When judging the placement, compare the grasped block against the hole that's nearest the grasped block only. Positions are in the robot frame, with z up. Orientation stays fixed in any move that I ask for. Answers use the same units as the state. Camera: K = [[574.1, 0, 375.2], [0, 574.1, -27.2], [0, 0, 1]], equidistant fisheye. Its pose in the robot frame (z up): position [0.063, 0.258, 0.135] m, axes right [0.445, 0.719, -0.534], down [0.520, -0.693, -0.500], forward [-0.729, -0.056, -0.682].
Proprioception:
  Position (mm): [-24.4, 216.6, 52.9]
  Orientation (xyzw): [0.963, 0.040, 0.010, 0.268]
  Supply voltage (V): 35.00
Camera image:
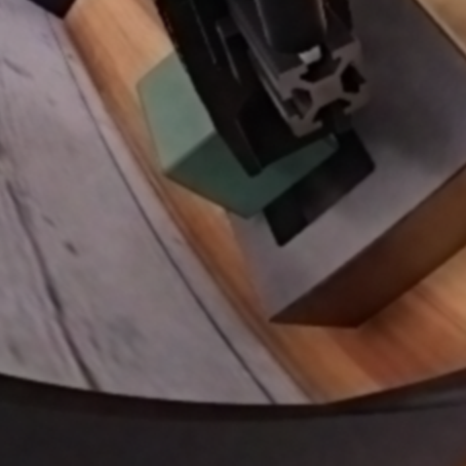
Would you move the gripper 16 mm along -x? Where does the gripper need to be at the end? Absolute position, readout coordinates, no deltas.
[-40.4, 216.6, 52.9]

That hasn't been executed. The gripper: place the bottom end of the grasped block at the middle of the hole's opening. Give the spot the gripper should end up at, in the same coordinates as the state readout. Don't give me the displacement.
[-16.4, 220.7, 50.7]
